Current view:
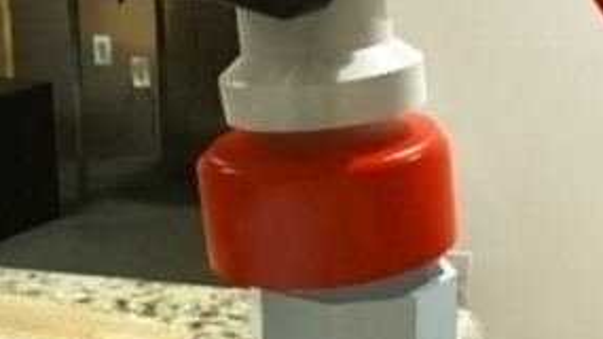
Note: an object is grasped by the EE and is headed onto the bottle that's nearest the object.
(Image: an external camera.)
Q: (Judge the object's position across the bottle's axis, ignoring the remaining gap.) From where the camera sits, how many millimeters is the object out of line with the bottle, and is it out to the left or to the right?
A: 2 mm, to the left
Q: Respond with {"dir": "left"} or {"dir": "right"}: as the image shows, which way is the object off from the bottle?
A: {"dir": "left"}
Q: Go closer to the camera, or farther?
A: Closer.
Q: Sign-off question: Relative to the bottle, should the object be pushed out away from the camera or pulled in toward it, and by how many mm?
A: In toward the camera, 3 mm
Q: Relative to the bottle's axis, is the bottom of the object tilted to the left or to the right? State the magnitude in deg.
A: 6 degrees right
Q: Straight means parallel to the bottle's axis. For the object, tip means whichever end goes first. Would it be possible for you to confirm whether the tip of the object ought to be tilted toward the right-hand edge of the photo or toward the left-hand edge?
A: It ought to be tilted toward the left-hand edge.
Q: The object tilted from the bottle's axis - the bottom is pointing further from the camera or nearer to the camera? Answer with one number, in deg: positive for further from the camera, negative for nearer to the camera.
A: +1
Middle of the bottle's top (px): [352, 268]
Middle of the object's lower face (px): [334, 243]
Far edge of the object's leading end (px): [334, 207]
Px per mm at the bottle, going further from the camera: 2.4
